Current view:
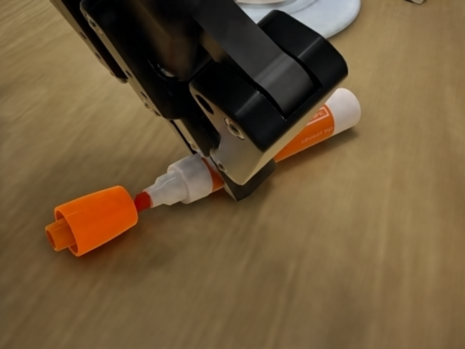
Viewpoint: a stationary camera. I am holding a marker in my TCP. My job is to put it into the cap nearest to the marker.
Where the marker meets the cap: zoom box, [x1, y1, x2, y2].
[110, 140, 210, 240]
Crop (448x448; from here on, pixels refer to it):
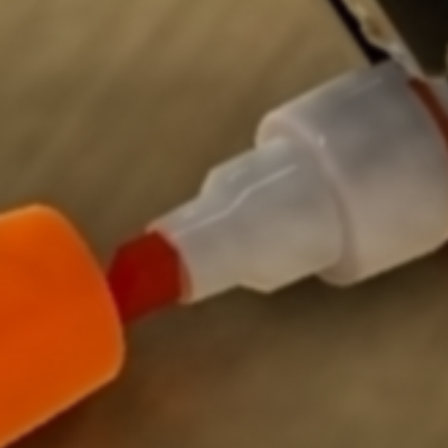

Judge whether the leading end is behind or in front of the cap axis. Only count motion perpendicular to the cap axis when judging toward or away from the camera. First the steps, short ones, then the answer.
Leading end at [105, 302], cap at [76, 290]
Gap along the axis ≈ 2.6 mm
Pushed straight in, it lands at [76, 315]
Its miss has a component of 10.0 px away from the viewer
Scale that way ≈ 4.04 px/mm
Offset = 10.0 / 4.04 = 2.5 mm
=> behind

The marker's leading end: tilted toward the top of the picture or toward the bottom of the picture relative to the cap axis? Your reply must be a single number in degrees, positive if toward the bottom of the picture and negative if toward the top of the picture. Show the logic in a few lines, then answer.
Leading end at [105, 302]
30 mm back along its center line: [409, 160]
If it were straight, that would be at [409, 163]
The difference has a component of 2.4 px toward the top of the picture
At about 11.58 px/mm, that's 2.4 / 11.58 = 0.2 mm
Its rear end leans asin(0.2 / 30) = 0° that way
=> 0

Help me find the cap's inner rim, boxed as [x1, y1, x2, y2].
[35, 215, 118, 365]

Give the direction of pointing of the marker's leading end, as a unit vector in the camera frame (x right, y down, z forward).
[-0.79, 0.38, -0.48]
